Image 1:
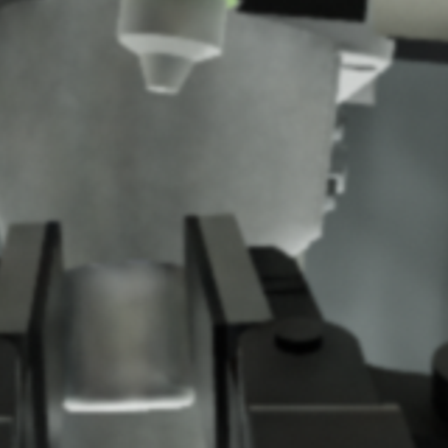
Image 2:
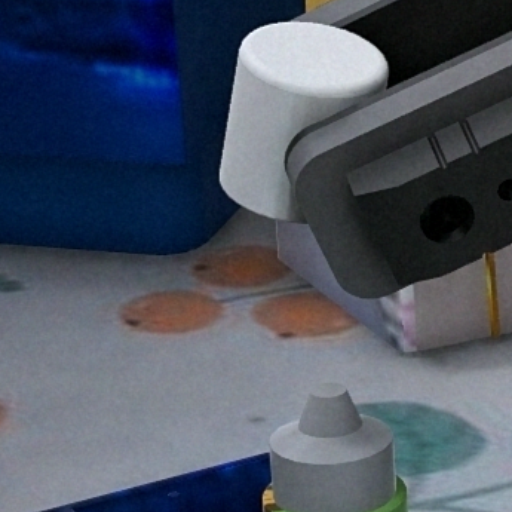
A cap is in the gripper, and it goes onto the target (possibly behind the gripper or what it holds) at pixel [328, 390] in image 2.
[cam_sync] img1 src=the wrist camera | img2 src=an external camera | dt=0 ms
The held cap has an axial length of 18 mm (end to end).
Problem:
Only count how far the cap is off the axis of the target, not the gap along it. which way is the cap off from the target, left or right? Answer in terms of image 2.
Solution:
left
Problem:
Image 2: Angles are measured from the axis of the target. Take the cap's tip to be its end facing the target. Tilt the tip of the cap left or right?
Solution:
Right
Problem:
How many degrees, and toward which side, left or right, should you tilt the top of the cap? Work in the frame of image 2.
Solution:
12 degrees, left
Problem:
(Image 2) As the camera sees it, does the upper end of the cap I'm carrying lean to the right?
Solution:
Yes
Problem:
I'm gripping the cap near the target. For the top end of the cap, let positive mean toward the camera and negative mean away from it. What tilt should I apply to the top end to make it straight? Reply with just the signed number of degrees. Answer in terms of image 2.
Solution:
-8
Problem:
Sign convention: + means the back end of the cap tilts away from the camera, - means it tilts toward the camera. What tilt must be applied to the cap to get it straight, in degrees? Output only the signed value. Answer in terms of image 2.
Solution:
+8
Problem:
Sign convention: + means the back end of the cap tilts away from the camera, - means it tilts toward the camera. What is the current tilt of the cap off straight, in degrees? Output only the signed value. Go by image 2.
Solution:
-8
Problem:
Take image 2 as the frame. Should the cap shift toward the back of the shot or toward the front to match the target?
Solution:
Toward the front
